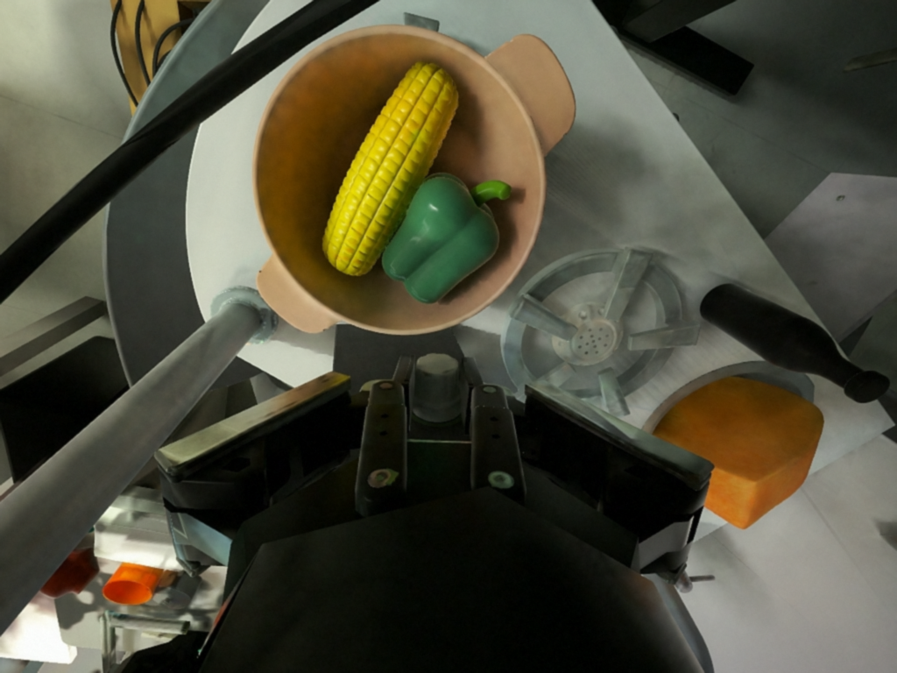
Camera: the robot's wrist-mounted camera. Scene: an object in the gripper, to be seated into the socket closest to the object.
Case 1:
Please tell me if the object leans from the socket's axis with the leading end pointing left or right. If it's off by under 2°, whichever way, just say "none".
right
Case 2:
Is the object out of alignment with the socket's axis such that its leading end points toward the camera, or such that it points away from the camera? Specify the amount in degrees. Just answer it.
toward, 1°
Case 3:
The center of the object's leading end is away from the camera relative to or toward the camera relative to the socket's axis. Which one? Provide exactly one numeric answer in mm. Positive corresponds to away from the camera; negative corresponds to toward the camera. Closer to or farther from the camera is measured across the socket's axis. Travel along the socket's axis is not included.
-4.6
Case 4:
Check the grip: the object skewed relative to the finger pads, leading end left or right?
right
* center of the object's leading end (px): (436, 405)
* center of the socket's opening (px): (436, 403)
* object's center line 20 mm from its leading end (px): (437, 370)
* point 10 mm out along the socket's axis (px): (437, 387)
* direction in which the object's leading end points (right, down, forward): [-0.02, 0.89, 0.46]
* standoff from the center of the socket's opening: 2.4 mm
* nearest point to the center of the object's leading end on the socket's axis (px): (436, 399)
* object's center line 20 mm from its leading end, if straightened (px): (439, 371)
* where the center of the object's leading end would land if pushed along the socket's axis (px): (436, 409)
